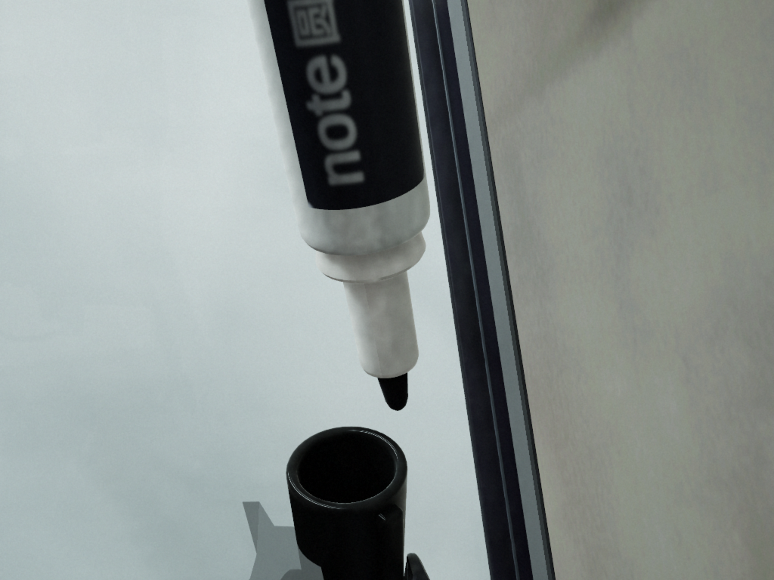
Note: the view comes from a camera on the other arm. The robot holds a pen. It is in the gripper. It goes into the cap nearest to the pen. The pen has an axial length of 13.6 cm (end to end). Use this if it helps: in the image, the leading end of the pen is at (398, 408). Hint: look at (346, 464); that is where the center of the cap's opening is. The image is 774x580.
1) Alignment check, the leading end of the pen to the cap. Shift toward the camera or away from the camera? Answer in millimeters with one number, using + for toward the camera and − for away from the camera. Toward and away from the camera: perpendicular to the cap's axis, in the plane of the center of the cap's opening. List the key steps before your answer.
Leading end at (398, 408), cap at (346, 464)
Gap along the axis ≈ 0.1 mm
Pushed straight in, it lands at (398, 409)
Its miss has a component of 53.7 px away from the camera
Scale that way ≈ 5.41 px/mm
Offset = 53.7 / 5.41 = 9.9 mm
Answer: 9.9
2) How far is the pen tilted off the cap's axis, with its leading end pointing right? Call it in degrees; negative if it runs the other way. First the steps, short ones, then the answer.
Leading end at (398, 408)
30 mm back along its center line: (360, 195)
If it were straight, that would be at (397, 194)
The difference has a component of 36.5 px left
At about 9.1 px/mm, that's 36.5 / 9.1 = 4.0 mm
Its rear end leans asin(4.0 / 30) = 8° that way, so its leading end points right
Answer: 8
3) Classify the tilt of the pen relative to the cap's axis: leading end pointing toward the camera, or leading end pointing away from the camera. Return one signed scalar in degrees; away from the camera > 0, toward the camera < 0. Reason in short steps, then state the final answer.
If it were straight, the pen would be seen about 51° from end-on
It's seen about 52° from end-on
Its rear end leans 52 - 51 = 1° away from the camera, so its leading end points toward the camera
Answer: -1
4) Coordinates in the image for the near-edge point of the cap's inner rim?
(346, 501)
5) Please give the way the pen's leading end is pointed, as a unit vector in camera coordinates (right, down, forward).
[0.15, 0.85, 0.50]
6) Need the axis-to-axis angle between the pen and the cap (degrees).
8
